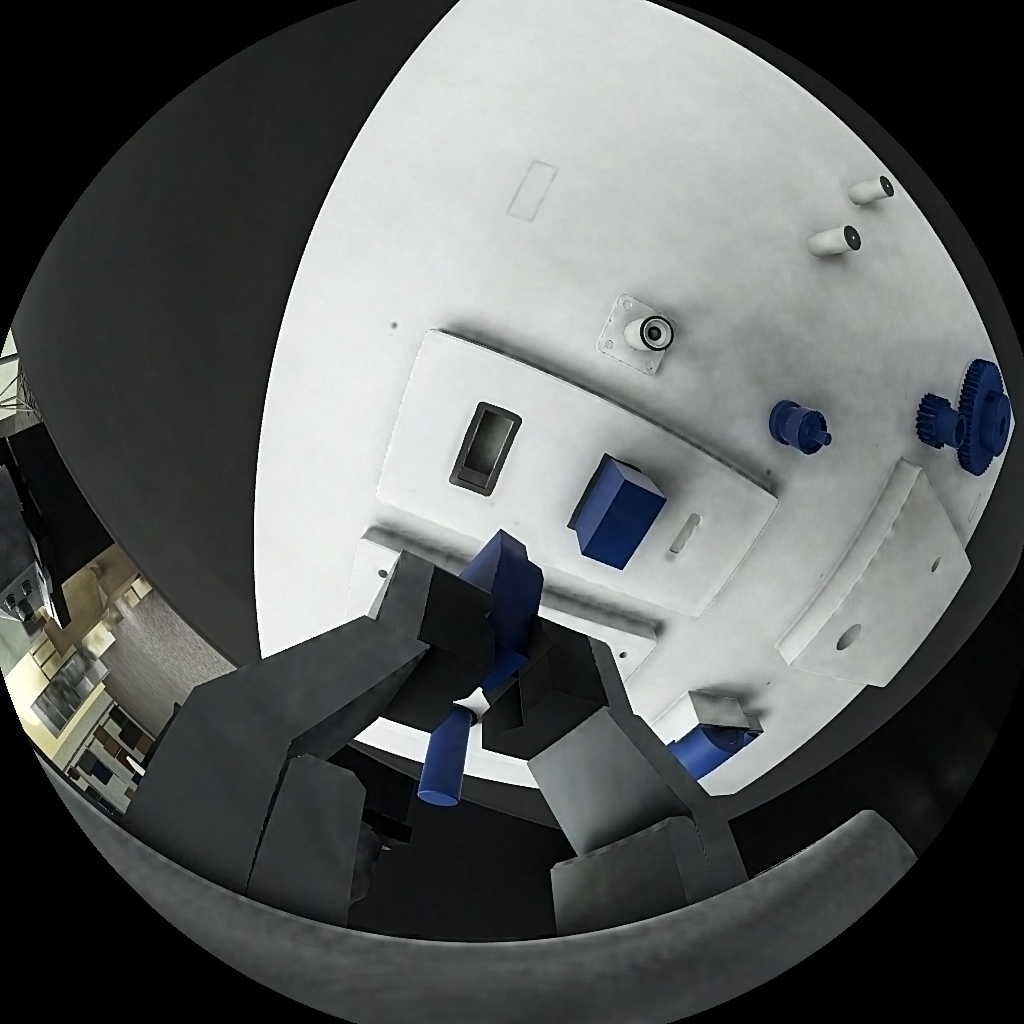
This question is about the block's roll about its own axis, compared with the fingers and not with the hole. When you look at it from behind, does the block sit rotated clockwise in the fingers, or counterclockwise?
clockwise

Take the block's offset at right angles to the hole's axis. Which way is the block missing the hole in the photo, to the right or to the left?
It's missing it to the right.

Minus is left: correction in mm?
-7.5 mm

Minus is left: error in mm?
7.5 mm

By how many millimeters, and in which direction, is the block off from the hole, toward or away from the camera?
15.8 mm away from the camera

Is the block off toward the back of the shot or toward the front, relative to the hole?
Toward the back

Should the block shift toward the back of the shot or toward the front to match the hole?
Toward the front

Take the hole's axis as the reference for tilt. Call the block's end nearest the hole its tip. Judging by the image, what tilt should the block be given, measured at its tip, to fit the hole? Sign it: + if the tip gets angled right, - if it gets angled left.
6°

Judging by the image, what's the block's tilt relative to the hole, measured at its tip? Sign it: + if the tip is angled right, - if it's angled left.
-6°

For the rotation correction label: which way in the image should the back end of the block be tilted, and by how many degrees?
Left, 6°

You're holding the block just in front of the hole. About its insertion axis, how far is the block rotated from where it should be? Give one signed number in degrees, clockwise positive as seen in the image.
+17°

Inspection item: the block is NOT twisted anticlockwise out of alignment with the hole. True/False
True

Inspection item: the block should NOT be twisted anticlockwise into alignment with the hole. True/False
False
